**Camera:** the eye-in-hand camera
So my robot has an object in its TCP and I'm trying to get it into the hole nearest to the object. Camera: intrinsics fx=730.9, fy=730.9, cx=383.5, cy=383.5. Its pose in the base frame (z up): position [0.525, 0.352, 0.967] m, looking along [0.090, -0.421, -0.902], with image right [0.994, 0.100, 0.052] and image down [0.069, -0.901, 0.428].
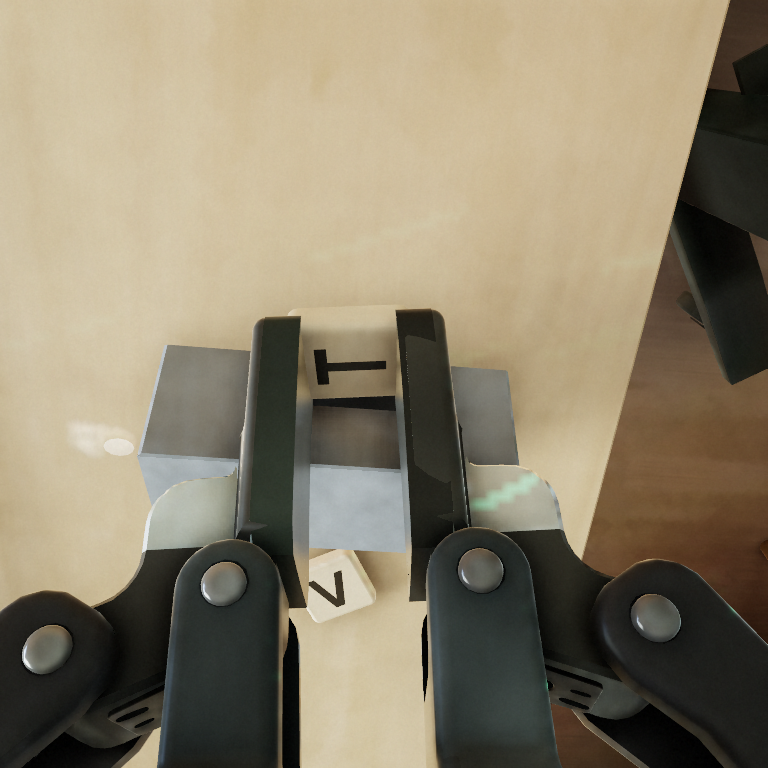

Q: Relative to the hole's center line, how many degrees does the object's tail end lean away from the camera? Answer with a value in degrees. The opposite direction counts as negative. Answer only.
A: -1

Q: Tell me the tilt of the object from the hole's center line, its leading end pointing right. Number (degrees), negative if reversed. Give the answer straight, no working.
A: 7

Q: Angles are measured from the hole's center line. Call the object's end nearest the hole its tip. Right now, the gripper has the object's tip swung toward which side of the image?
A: Right

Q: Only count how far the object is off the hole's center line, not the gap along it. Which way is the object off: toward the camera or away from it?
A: Toward the camera, 4 mm.

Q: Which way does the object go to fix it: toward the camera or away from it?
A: Away from the camera, 4 mm.

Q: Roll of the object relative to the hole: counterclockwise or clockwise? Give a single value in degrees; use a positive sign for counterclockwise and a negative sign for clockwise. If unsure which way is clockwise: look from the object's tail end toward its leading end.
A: 3

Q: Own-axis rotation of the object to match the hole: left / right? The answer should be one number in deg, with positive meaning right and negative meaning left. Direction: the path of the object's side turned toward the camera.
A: -3

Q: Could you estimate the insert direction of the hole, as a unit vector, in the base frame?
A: [0.00, -0.89, -0.46]

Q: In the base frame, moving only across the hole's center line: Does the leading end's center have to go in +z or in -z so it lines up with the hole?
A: -z

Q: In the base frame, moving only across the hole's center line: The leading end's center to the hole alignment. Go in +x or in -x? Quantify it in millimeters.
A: -x, 1 mm

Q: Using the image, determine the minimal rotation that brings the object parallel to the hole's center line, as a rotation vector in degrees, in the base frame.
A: [0, 3, -6]

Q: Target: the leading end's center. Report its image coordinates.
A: [353, 389]

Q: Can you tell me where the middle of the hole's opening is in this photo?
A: [344, 391]

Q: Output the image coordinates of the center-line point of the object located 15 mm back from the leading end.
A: [349, 332]

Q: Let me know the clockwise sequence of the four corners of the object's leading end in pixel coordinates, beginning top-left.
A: [298, 382], [406, 378], [408, 397], [298, 402]

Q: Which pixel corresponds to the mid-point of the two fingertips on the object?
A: [351, 350]

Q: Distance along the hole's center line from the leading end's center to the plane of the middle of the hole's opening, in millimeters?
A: 7 mm

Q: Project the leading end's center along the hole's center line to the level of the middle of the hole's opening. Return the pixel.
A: [349, 412]

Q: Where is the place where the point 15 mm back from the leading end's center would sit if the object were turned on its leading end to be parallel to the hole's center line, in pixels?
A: [360, 332]
